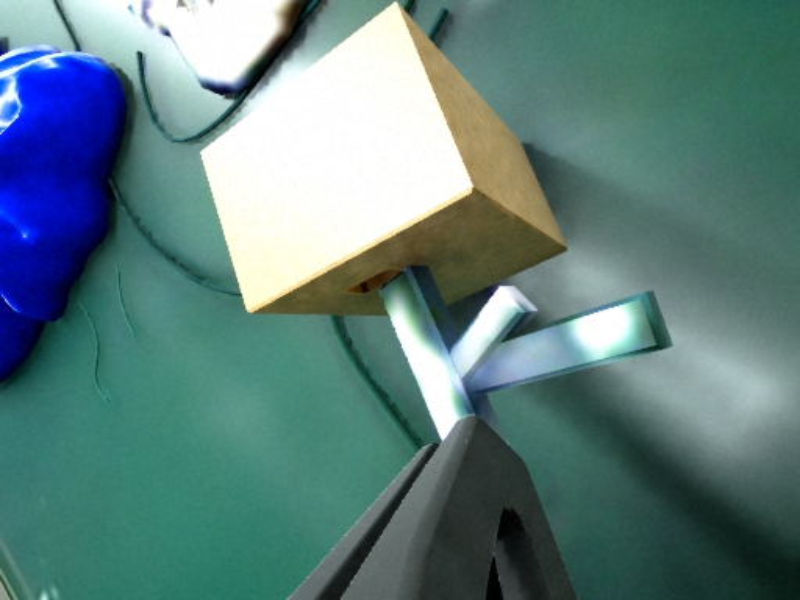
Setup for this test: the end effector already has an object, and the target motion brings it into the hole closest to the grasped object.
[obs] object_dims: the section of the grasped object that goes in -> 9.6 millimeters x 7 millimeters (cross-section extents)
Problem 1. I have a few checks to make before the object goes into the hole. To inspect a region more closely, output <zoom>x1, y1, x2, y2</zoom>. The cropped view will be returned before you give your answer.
<zoom>270, 180, 520, 430</zoom>
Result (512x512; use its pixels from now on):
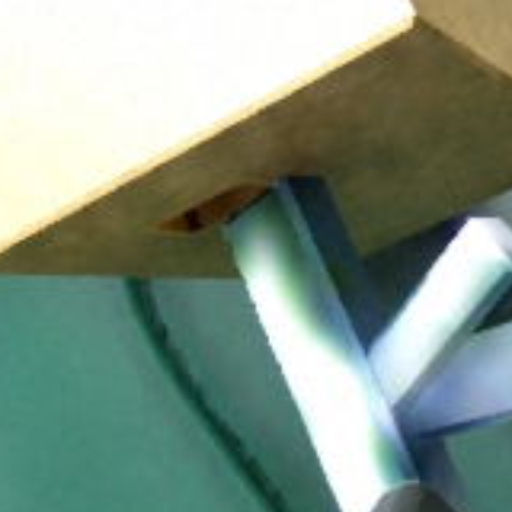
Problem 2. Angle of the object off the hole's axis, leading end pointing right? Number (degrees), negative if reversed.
-1
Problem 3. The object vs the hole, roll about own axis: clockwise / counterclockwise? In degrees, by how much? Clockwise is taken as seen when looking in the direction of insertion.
counterclockwise, 14 degrees
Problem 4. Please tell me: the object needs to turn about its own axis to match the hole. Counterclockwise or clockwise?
clockwise
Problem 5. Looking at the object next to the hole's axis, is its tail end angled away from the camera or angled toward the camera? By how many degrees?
toward, 2 degrees
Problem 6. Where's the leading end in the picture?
(270, 197)
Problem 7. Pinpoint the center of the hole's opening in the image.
(217, 209)
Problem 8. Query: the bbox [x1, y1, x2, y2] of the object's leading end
[213, 174, 328, 220]
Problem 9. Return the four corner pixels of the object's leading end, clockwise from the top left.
(213, 220), (279, 174), (328, 175), (262, 218)
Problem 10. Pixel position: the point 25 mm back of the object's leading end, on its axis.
(369, 454)
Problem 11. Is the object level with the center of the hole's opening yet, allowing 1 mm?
yes
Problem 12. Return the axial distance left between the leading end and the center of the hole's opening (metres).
0.001 m
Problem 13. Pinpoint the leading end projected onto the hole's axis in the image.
(219, 215)
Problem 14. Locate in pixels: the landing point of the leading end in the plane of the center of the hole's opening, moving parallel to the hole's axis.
(268, 191)
